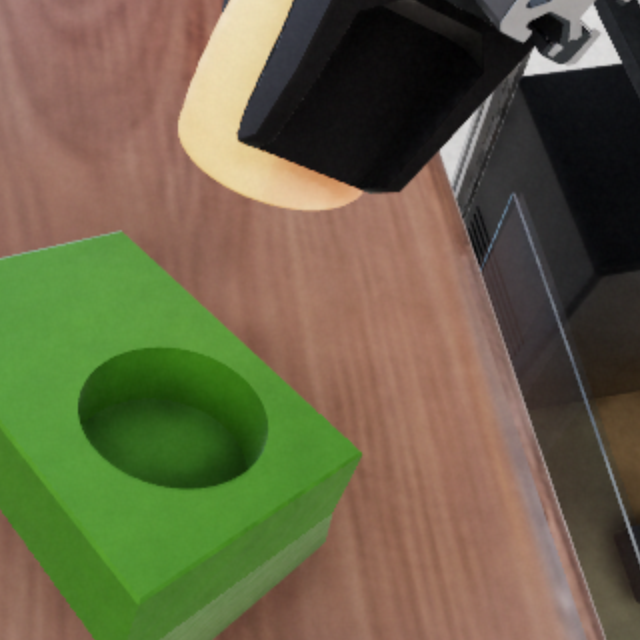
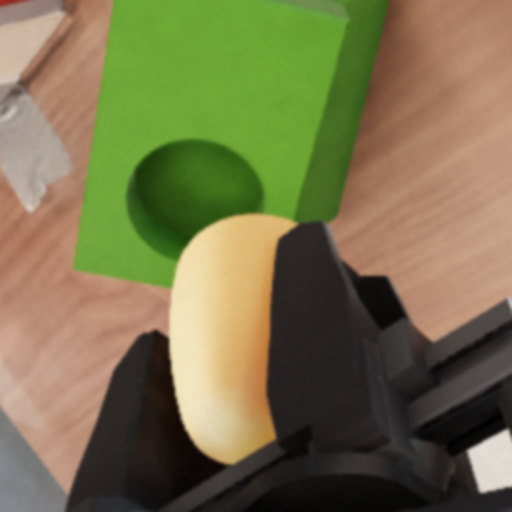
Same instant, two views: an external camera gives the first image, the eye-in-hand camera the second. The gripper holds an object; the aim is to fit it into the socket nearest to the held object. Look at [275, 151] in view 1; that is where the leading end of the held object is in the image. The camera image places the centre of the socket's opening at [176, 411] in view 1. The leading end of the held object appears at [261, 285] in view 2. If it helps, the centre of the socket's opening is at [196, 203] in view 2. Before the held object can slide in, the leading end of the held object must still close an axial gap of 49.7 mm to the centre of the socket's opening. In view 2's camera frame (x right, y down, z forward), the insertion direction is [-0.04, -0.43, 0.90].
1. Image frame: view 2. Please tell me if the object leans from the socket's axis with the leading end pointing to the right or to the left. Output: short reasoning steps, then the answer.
Leading end at [261, 285]
30 mm back along its center line: [243, 385]
If it were straight, that would be at [261, 377]
The difference has a component of 16.8 px to the left
At about 5.86 px/mm, that's 16.8 / 5.86 = 2.9 mm
Its tail end leans asin(2.9 / 30) = 6° that way, so its leading end points to the right
So: Right
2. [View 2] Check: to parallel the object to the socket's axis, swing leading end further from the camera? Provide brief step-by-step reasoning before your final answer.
If it were straight, the object would be seen about 31° from end-on
It's seen about 35° from end-on
Its tail end leans 35 - 31 = 4° further from the camera, so its leading end points nearer to the camera
So: Yes
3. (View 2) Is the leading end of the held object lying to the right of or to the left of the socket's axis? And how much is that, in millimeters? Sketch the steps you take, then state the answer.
Leading end at [261, 285], socket at [196, 203]
Gap along the axis ≈ 49.7 mm
Pushed straight in, it lands at [261, 186]
Its miss has a component of 63.7 px to the right
Scale that way ≈ 3.82 px/mm
Offset = 63.7 / 3.82 = 16.7 mm
So: 16.7 mm right
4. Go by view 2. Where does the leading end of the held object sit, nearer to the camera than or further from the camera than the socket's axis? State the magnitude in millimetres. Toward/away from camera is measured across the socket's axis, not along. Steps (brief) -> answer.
View 2: leading end at [261, 285], socket at [196, 203]
View 1: leading end at [275, 151], socket at [176, 411]
Let g be the gap along the axis, d the offset away from view 2's camera, and s the offset to the right in view 2
s ≈ 16.7 mm
In view 2 it looks 14.2 mm out along the axis: 0.43 g + 0.9 d - 0.08 s = 14.2
In view 1 it looks 47.7 mm out along the axis: 0.71 g - 0.38 d + 0.6 s = 47.7
Solving: g = 49.6 mm, d = -6.4 mm
So: 6.4 mm nearer
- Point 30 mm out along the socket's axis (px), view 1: [213, 288]
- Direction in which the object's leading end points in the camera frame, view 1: [-0.30, 0.72, 0.62]
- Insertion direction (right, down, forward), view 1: [-0.30, 0.79, 0.53]
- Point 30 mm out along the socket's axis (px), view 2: [186, 259]
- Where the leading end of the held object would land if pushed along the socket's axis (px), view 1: [209, 357]
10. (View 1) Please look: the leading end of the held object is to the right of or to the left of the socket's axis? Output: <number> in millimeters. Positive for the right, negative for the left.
3.1
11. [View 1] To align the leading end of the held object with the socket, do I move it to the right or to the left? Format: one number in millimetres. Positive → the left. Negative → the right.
3.1
